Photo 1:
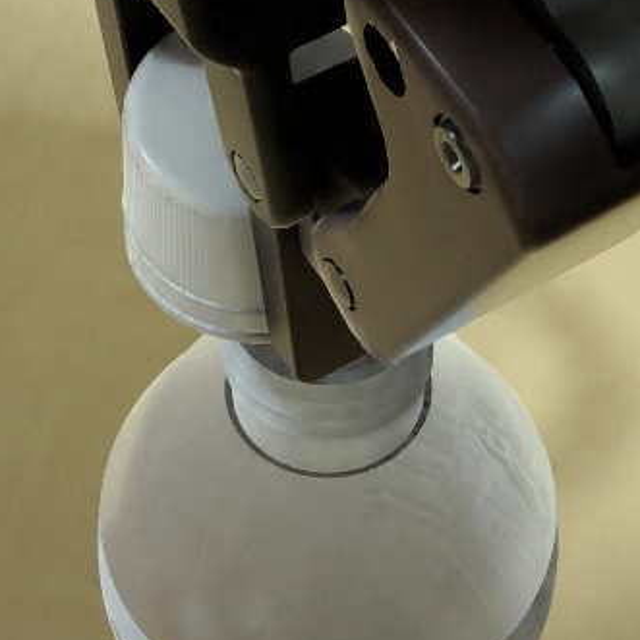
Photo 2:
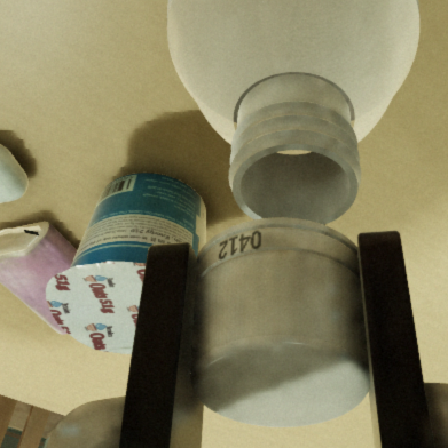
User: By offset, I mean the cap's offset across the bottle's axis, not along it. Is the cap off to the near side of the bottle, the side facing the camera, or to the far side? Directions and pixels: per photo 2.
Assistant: far
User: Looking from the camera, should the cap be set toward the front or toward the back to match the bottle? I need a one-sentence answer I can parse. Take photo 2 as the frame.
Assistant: It should be set toward the front.
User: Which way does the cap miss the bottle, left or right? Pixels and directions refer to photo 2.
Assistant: left
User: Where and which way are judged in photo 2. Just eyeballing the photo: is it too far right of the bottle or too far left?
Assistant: It's too far left.
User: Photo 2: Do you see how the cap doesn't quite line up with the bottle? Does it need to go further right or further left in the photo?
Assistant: It needs to go further right.
